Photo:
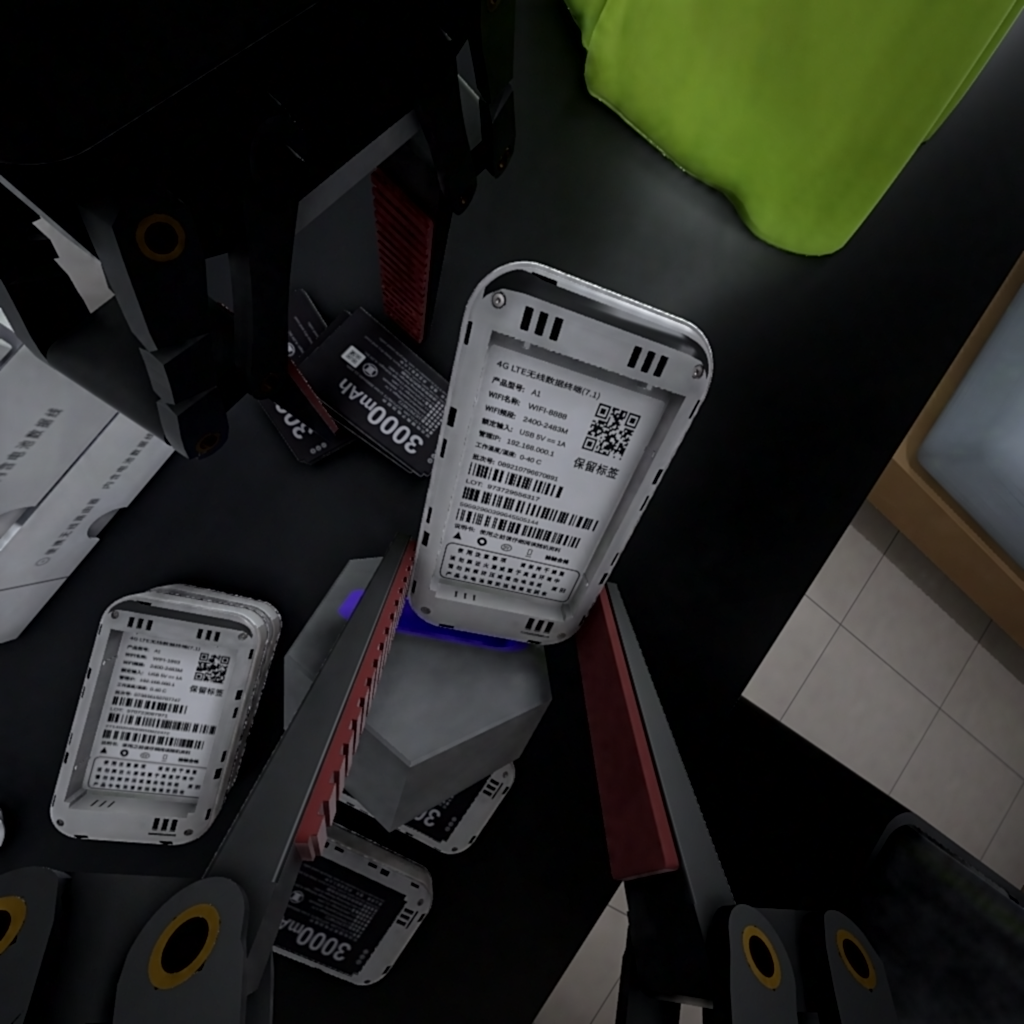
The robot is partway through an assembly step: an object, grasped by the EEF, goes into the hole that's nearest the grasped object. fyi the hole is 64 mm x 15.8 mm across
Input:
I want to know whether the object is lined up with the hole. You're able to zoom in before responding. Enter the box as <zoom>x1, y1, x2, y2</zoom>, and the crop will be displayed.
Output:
<zoom>170, 160, 760, 750</zoom>
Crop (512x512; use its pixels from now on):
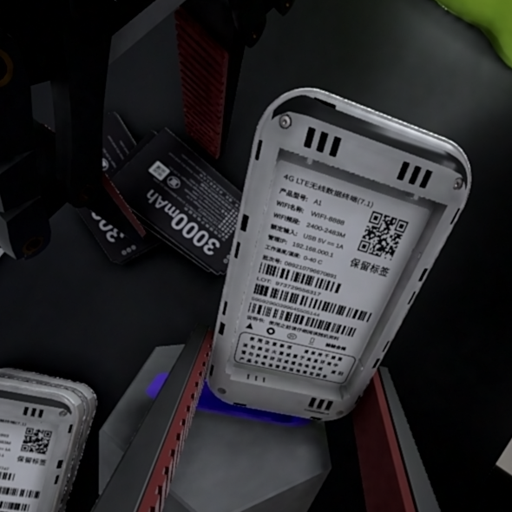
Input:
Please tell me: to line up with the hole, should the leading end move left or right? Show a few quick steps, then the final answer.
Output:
Leading end at (277, 405), hole at (234, 399)
Gap along the axis ≈ 8.4 mm
Pushed straight in, it lands at (272, 418)
Its miss has a component of 42.3 px right
Scale that way ≈ 2.22 px/mm
Offset = 42.3 / 2.22 = 19.1 mm
Answer: Left
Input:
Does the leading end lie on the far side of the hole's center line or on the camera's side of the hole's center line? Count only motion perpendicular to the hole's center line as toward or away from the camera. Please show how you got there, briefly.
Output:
Leading end at (277, 405), hole at (234, 399)
Gap along the axis ≈ 8.4 mm
Pushed straight in, it lands at (272, 418)
Its miss has a component of 6.9 px towards the camera
Scale that way ≈ 1.73 px/mm
Offset = 6.9 / 1.73 = 4.0 mm
Answer: Camera's side
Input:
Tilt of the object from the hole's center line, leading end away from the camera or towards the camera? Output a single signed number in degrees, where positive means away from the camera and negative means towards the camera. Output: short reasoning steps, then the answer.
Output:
If it were straight, the object would be seen about 46° from end-on
It's seen about 45° from end-on
Its rear end leans 46 - 45 = 1° towards the camera, so its leading end points away from the camera
Answer: 1
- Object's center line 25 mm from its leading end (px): (293, 360)
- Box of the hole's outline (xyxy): [159, 376, 301, 422]
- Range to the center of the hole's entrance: 14.0 cm
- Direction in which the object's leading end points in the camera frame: [-0.29, 0.86, 0.43]
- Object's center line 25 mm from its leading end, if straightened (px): (294, 360)
